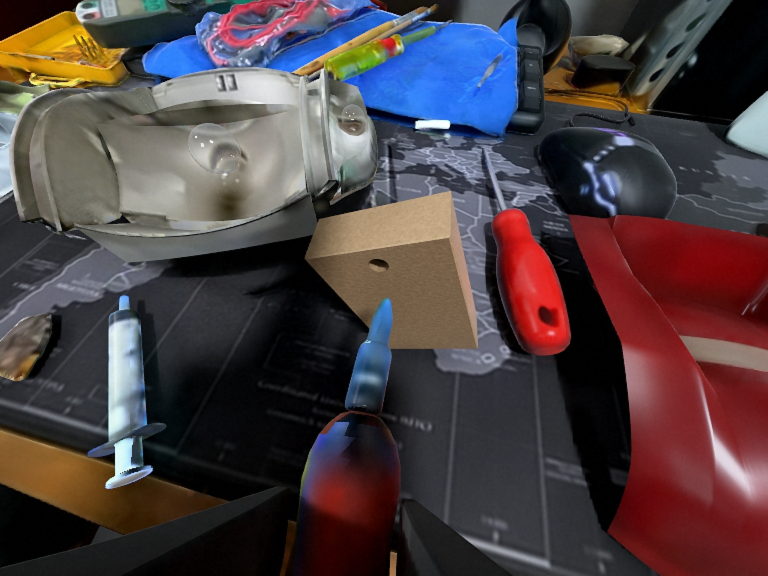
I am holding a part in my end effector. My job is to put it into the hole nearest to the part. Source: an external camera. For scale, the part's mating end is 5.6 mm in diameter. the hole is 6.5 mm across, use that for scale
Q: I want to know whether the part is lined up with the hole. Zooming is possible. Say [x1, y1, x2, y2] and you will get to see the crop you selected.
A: [300, 220, 540, 460]
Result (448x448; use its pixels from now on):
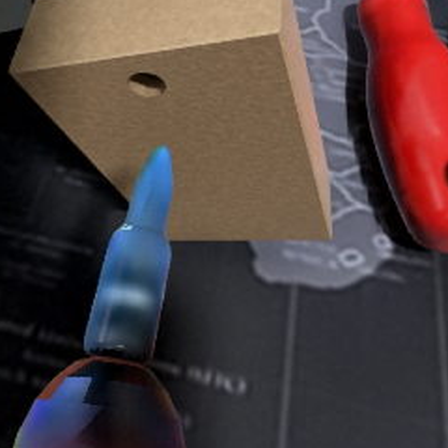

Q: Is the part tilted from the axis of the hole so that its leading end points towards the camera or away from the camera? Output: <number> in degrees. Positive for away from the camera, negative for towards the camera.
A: -0.2

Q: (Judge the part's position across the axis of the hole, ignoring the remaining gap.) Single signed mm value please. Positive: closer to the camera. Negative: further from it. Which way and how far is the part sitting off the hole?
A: 1.9

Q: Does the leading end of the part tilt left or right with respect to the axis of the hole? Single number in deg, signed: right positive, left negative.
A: 0.4

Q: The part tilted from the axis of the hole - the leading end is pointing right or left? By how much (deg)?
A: Right, 0.4°

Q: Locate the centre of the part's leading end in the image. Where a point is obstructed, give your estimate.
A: x=162, y=146

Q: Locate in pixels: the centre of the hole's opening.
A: x=146, y=85

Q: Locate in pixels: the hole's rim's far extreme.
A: x=144, y=96

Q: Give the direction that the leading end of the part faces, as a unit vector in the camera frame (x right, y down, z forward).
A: [0.15, -0.84, 0.53]

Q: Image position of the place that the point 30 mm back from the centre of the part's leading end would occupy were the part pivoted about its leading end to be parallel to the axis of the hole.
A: x=128, y=368

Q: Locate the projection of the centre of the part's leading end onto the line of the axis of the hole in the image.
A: x=134, y=148

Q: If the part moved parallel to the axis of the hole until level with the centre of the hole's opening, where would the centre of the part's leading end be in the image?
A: x=172, y=82

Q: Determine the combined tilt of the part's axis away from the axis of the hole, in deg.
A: 0.5°
